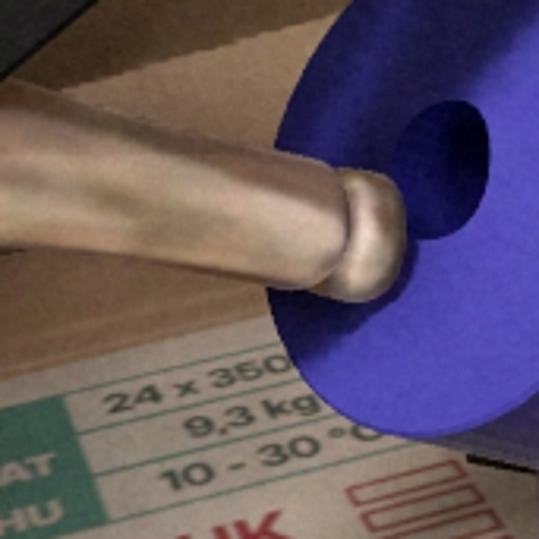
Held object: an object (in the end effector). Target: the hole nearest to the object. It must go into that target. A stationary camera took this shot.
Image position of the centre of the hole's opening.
[438, 169]
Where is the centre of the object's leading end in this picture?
[367, 238]
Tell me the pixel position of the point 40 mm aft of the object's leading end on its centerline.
[79, 177]
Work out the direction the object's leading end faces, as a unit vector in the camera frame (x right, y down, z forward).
[0.72, 0.21, 0.66]
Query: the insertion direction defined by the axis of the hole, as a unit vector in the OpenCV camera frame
[0.70, 0.29, 0.65]
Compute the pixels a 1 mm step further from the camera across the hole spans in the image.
6.3
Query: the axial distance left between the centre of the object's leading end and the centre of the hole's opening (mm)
2.2 mm
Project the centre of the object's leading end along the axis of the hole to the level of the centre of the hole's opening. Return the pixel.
[380, 242]
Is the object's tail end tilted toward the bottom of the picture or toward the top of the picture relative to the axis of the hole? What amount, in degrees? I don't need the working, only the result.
Down, 5 degrees
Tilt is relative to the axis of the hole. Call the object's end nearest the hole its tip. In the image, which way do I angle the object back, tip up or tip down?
Tip down
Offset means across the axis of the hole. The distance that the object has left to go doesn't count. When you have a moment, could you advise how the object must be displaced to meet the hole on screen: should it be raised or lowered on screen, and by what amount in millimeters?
Raised, 10.1 mm
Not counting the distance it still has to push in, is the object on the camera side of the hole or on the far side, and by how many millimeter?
On the far side, 5.0 mm.
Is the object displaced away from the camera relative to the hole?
Yes
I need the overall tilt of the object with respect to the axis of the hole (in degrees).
5 degrees
